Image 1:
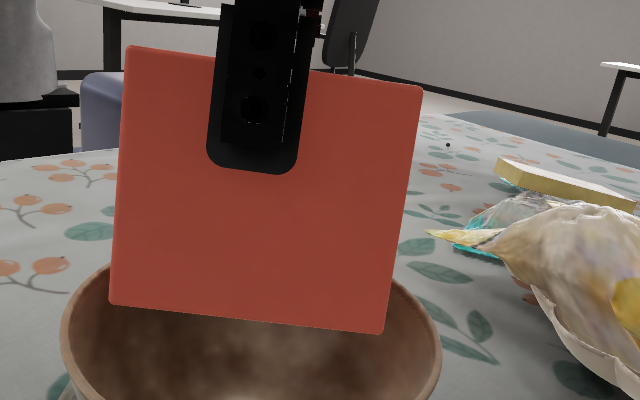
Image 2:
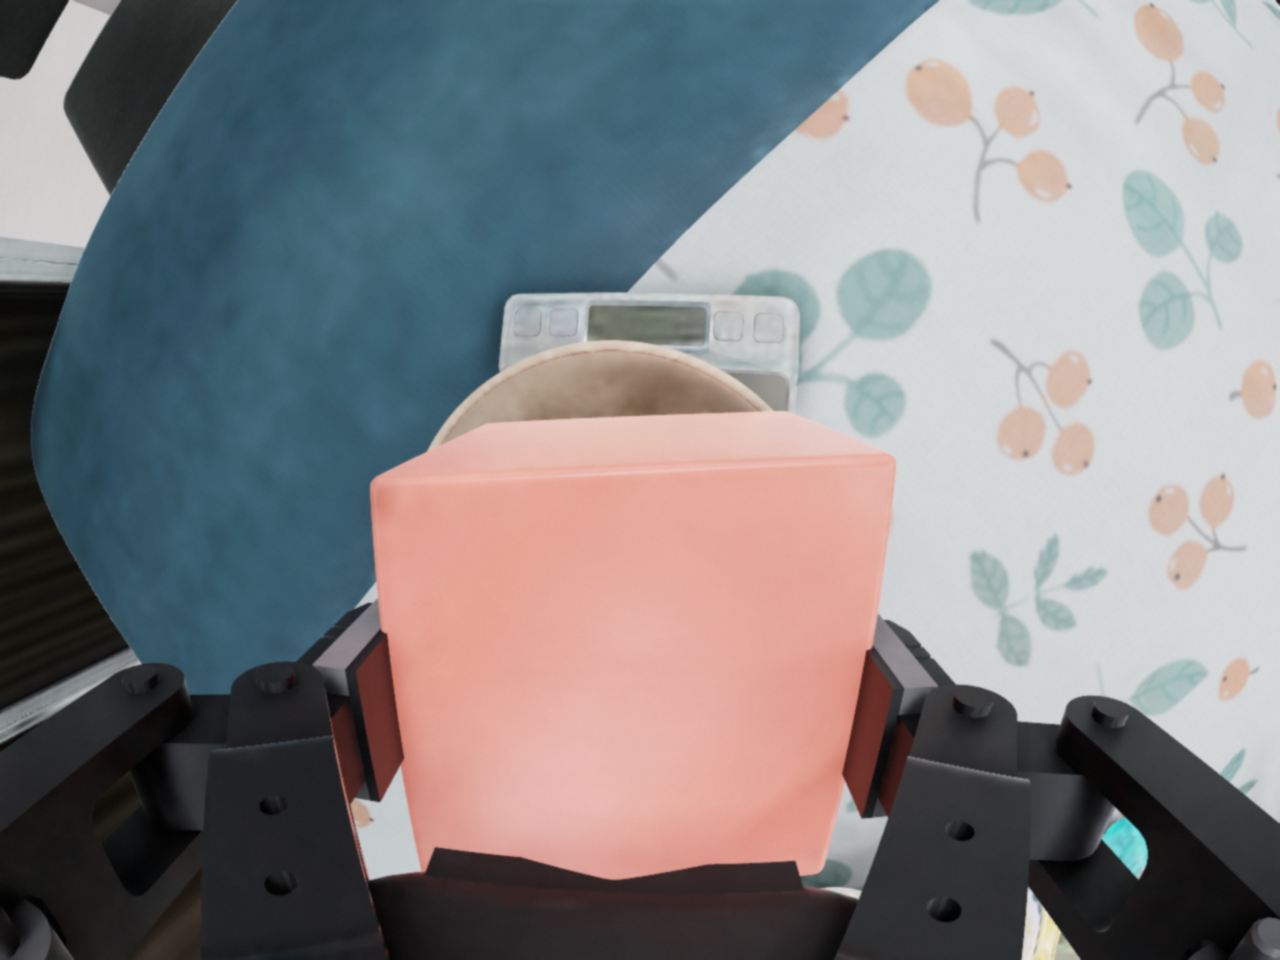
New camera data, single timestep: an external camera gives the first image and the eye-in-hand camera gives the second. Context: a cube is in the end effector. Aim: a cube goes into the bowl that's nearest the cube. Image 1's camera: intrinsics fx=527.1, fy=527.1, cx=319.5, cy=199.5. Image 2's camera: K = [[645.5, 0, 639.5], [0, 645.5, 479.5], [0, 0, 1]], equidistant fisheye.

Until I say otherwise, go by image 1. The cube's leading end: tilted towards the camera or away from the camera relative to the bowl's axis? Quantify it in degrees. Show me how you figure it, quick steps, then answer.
Leading end at (250,276)
30 mm back along its center line: (260,188)
If it were straight, that would be at (258,192)
The difference has a component of 5.6 px away from the camera
At about 1.08 px/mm, that's 5.6 / 1.08 = 5.2 mm
Its back end leans asin(5.2 / 30) = 10° that way, so its leading end points towards the camera
Final answer: 10° towards
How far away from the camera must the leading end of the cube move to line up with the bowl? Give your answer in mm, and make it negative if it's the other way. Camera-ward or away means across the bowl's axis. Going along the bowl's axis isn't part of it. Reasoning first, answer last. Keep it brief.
Image 1: leading end at (250,276), bowl at (259,311)
Image 2: leading end at (631,569), bowl at (605,575)
Let g be the gap along the axis, d the offset away from image 1's camera, and s the offset to the right in image 1
s ≈ -4.4 mm
In image 1 it looks 10.9 mm out along the axis: 0.84 g + 0.54 d + 0.01 s = 10.9
In image 2 it looks 4.3 mm across the axis (right is positive): 0.82 d + 0.57 s = 4.3
Solving: g = 7.7 mm, d = 8.3 mm
Final answer: -8.3
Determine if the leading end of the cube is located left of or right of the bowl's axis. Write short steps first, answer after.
Leading end at (250,276), bowl at (259,311)
Gap along the axis ≈ 7.6 mm
Pushed straight in, it lands at (248,296)
Its miss has a component of 13.2 px left
Scale that way ≈ 3.04 px/mm
Offset = 13.2 / 3.04 = 4.3 mm
Final answer: Left
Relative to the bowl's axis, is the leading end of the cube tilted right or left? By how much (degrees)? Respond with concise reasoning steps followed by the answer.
Leading end at (250,276)
30 mm back along its center line: (260,188)
If it were straight, that would be at (258,192)
The difference has a component of 1.2 px right
At about 3.17 px/mm, that's 1.2 / 3.17 = 0.4 mm
Its back end leans asin(0.4 / 30) = 1° that way, so its leading end points left
Final answer: 1° left
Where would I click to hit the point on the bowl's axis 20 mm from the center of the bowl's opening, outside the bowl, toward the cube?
(266,256)
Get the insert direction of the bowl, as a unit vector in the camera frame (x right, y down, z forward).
[-0.13, 0.93, 0.35]
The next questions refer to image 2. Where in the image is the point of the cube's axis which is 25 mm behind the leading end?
(629,609)
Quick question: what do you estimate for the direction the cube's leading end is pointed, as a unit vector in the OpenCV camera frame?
[0.00, -0.19, 0.98]
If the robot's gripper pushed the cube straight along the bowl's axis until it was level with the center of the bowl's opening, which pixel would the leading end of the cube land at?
(636,560)
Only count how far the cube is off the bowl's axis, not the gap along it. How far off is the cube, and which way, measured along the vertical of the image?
4.5 mm toward the top
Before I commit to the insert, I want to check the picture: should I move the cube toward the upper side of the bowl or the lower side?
Move it toward the lower side in the picture.
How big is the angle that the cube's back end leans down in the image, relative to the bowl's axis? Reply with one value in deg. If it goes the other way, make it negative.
1
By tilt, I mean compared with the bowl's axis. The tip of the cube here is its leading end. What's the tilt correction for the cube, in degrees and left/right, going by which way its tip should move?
10° right
